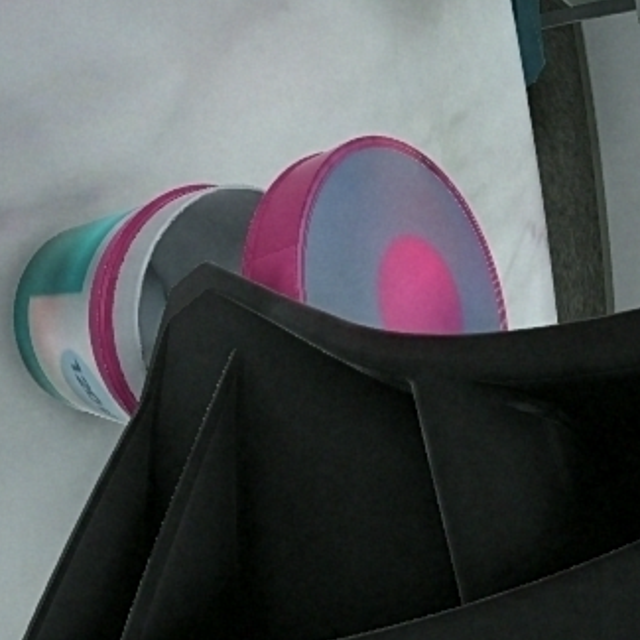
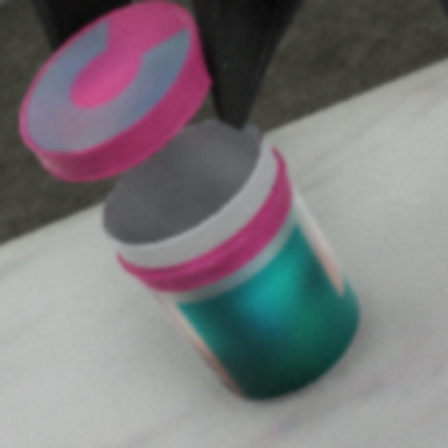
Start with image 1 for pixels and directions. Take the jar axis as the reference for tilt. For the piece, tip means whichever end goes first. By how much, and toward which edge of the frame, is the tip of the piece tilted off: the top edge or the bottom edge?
10° toward the bottom edge

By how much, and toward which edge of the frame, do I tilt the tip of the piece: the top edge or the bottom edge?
10° toward the top edge

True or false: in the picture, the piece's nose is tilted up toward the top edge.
False
